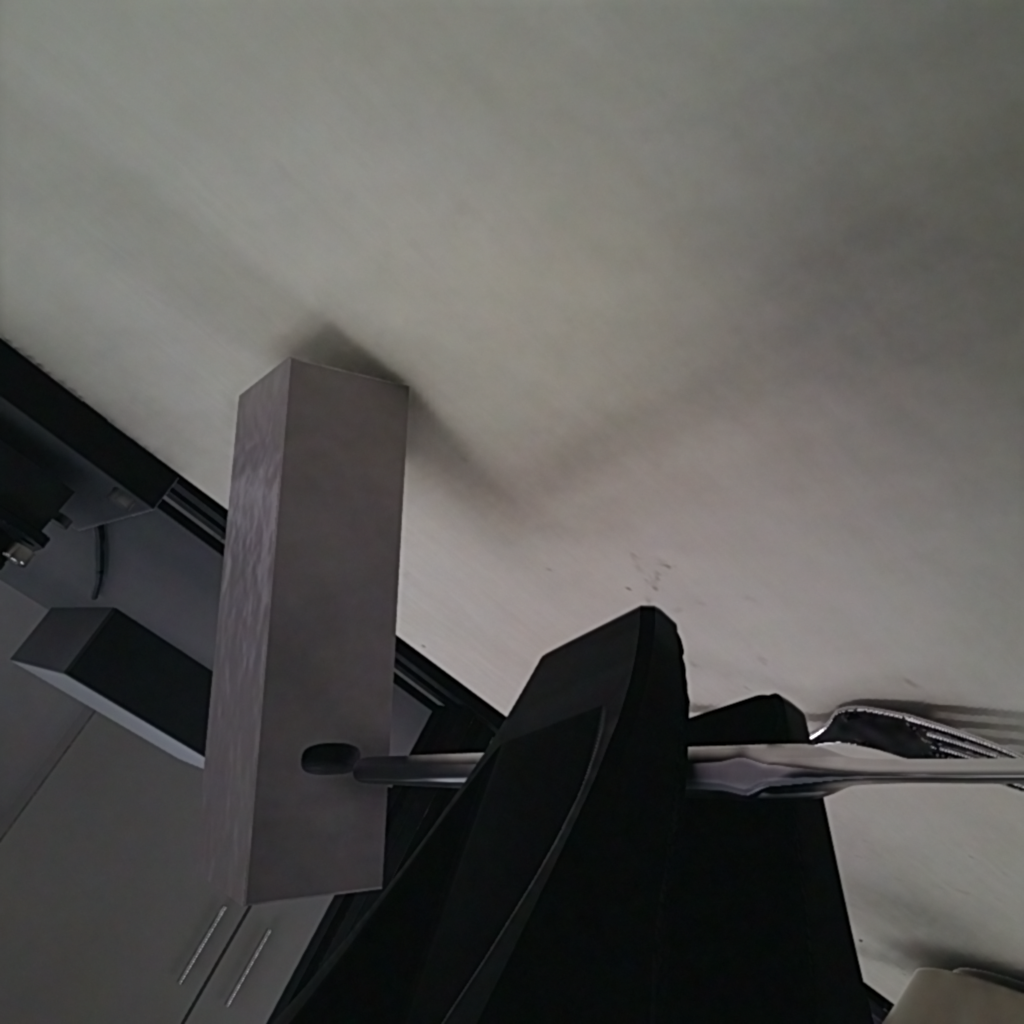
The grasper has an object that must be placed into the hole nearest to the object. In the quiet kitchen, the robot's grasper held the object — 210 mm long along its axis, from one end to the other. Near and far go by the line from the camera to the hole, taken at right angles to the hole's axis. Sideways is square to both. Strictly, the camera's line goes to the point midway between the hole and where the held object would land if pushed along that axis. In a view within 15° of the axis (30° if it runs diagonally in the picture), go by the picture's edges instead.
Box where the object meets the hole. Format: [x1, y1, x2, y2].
[220, 660, 480, 920]
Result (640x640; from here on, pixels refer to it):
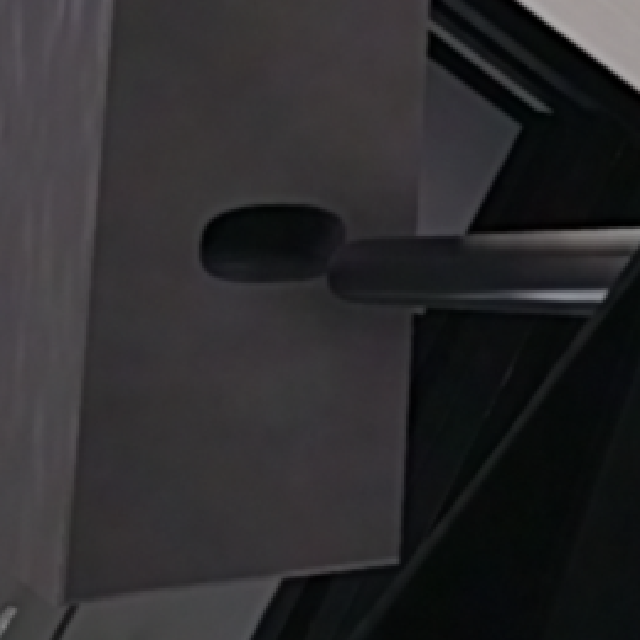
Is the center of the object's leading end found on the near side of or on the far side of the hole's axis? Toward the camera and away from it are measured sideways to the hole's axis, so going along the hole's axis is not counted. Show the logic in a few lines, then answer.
Leading end at (378, 270), hole at (274, 243)
Gap along the axis ≈ 4.0 mm
Pushed straight in, it lands at (355, 265)
Its miss has a component of 84.5 px to the far side
Scale that way ≈ 11.31 px/mm
Offset = 84.5 / 11.31 = 7.5 mm
Answer: Far side
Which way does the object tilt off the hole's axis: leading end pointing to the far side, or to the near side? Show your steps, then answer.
Leading end at (378, 270)
30 mm back along its center line: (525, 269)
If it were straight, that would be at (574, 317)
The difference has a component of 55.6 px to the near side
At about 12.55 px/mm, that's 55.6 / 12.55 = 4.4 mm
Its tail end leans asin(4.4 / 30) = 8° that way, so its leading end points to the far side
Answer: Far side
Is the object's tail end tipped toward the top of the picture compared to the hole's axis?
Yes
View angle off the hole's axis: 24 deg
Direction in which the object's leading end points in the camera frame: [-0.47, 0.26, 0.84]
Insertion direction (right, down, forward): [-0.58, 0.14, 0.80]
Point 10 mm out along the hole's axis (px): (328, 255)
